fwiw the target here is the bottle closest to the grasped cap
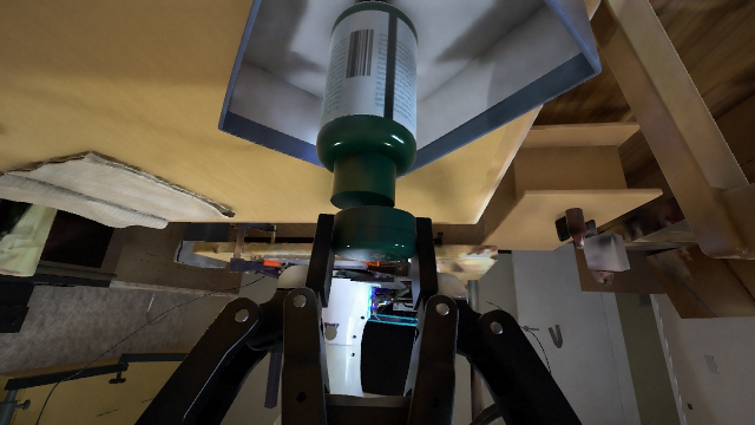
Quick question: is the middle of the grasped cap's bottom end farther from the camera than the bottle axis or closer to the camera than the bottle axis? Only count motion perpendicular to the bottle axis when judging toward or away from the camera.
Farther
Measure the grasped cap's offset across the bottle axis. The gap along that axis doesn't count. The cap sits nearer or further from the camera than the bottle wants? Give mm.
Further, 2.7 mm.
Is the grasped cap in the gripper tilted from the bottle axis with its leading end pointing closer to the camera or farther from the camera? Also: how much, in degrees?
Closer, 1.0 degrees
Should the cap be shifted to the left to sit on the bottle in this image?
Yes
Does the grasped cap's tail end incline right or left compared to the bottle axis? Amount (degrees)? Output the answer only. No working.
Right, 1.1 degrees
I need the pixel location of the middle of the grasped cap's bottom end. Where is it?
(375, 218)
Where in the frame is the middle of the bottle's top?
(362, 203)
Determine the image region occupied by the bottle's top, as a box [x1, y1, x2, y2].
[330, 190, 395, 213]
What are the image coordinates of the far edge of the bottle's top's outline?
(362, 213)
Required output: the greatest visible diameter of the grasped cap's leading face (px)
83 px
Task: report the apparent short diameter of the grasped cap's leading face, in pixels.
24 px
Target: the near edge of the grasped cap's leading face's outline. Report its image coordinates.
(377, 205)
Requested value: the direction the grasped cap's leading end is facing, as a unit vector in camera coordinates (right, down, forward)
[0.03, -0.95, 0.31]
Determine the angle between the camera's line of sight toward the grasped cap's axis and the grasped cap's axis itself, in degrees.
73.4 degrees
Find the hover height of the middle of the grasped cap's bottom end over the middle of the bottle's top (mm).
6.4 mm
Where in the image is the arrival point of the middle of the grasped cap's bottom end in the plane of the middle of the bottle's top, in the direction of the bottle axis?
(375, 206)
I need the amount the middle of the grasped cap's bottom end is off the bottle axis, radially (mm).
7.1 mm
